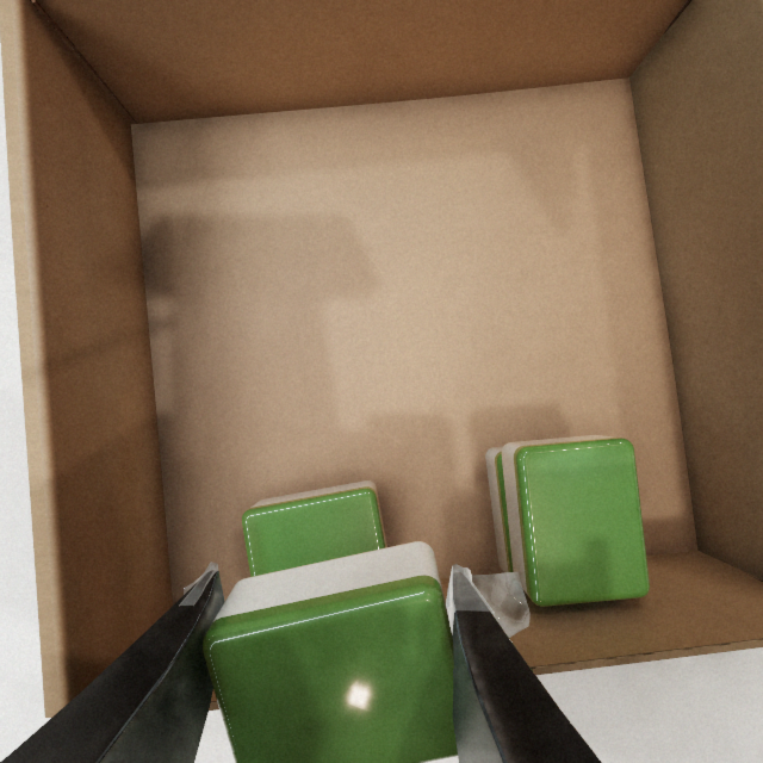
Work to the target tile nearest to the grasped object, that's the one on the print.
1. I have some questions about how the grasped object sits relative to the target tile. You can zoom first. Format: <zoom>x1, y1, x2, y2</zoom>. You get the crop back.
<zoom>180, 343, 600, 763</zoom>
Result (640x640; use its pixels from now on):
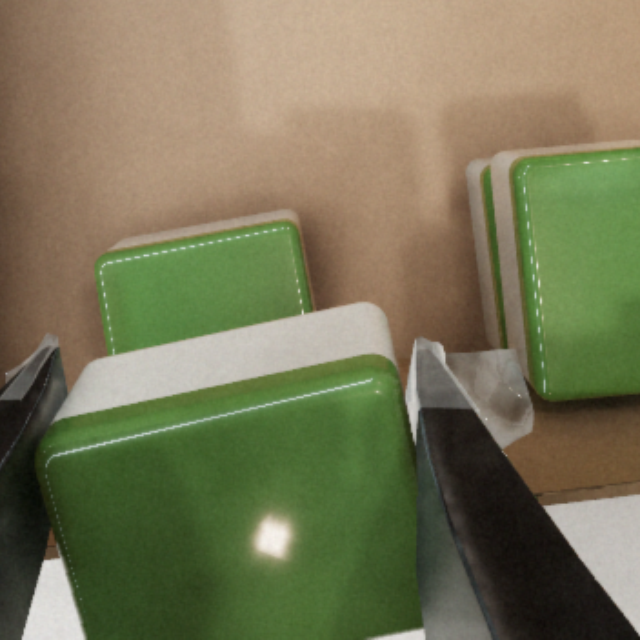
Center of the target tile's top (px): (206, 318)
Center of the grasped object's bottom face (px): (256, 430)
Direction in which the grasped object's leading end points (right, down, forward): [0.01, -0.11, 0.99]
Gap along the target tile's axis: 48 mm
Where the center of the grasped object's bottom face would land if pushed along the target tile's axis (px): (271, 330)
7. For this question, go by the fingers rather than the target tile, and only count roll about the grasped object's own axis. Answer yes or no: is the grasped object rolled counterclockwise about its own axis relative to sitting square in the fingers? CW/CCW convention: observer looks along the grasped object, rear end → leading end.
Yes
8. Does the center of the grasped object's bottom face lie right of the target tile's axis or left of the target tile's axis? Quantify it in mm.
14 mm right
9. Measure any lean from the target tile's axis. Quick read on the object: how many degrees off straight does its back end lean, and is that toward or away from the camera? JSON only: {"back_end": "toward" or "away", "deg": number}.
{"back_end": "away", "deg": 9}
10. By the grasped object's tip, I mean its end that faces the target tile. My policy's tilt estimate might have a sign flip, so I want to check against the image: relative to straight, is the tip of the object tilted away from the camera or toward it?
The tip is tilted toward the camera.
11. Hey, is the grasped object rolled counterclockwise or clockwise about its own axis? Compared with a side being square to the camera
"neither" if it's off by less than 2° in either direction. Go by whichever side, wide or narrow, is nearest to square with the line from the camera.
Counterclockwise
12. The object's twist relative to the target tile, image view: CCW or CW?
CCW
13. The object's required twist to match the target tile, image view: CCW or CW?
CW
